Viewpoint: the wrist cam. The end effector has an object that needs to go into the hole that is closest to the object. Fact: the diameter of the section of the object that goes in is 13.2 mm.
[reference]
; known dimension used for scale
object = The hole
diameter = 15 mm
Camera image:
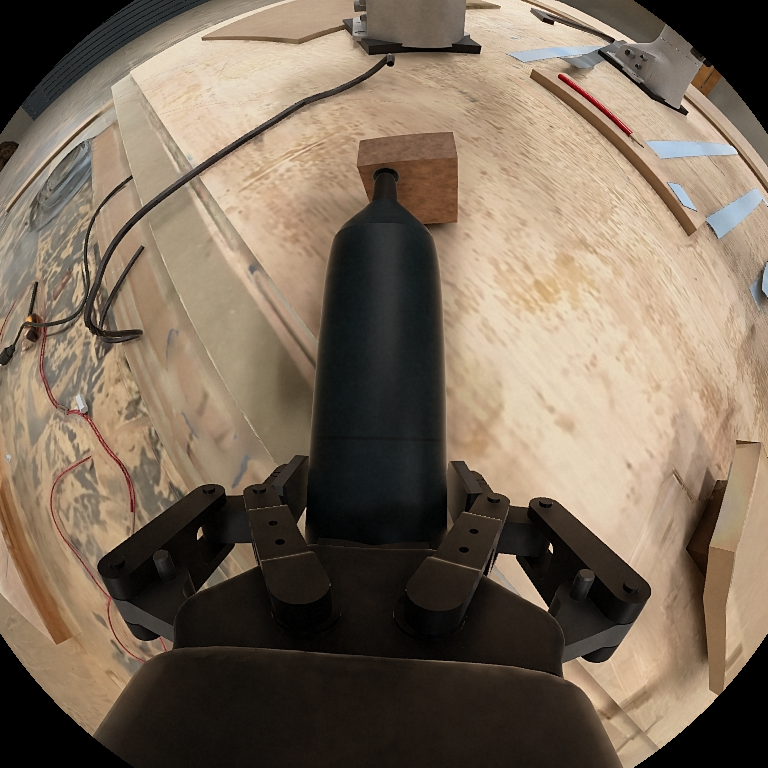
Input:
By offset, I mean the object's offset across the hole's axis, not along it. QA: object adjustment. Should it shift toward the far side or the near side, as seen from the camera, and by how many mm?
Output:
Far side, 2 mm

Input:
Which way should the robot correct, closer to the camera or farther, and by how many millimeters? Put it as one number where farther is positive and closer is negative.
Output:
+2 mm

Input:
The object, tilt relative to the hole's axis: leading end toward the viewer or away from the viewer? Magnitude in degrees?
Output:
away, 4°

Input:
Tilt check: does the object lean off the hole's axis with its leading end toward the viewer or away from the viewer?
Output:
away

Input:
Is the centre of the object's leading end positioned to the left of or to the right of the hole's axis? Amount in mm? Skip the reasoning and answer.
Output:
0 mm

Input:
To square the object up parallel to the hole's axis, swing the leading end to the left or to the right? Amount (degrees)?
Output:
0°

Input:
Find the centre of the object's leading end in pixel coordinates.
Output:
[385, 178]

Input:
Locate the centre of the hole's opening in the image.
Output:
[385, 177]

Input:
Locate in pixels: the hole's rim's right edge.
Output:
[398, 177]

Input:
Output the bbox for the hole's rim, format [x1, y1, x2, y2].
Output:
[373, 167, 398, 185]

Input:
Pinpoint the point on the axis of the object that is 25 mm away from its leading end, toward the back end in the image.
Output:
[384, 207]

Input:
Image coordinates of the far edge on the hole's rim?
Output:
[385, 185]

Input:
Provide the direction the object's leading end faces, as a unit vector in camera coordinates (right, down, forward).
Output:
[0.02, -0.97, 0.24]

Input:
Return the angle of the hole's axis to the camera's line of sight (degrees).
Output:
42°

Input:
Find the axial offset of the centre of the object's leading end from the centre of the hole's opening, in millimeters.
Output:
3 mm

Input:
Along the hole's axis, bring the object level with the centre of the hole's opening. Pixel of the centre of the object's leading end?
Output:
[385, 175]

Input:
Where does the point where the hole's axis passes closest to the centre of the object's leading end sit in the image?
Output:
[385, 180]

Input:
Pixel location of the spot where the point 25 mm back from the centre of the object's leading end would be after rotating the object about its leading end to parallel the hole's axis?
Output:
[384, 209]

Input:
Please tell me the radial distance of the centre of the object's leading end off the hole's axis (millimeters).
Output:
2 mm
